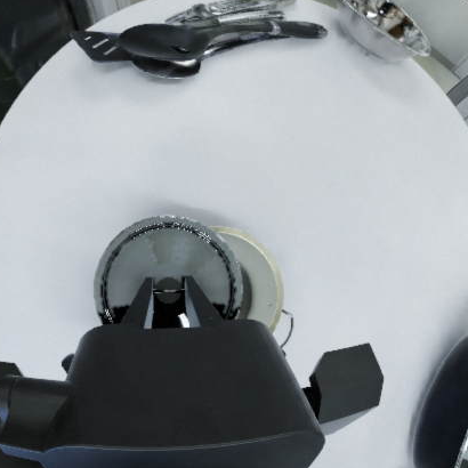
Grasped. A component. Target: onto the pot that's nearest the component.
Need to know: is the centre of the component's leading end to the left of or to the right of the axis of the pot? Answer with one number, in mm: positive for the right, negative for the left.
-33.6

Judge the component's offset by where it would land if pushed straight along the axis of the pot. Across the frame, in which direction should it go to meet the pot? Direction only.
right

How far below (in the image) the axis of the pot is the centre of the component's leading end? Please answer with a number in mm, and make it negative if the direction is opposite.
-4.5

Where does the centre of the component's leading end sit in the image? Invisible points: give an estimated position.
(168, 290)

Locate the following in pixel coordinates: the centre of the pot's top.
(217, 296)

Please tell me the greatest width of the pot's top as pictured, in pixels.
141 px

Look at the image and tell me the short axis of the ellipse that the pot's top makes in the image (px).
137 px

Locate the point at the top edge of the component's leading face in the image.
(167, 215)

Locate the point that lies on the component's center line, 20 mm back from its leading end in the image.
(169, 291)

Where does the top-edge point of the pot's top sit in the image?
(215, 225)

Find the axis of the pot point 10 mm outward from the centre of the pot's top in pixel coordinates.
(220, 296)

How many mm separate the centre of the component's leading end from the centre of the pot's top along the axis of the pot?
Can't tell exactly when looking along the axis: about 0 to 14 mm. A look from the side would help.

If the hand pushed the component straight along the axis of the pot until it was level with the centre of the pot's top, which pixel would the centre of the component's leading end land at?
(168, 290)

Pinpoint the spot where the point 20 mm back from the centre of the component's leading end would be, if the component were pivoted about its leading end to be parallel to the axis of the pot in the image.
(168, 289)
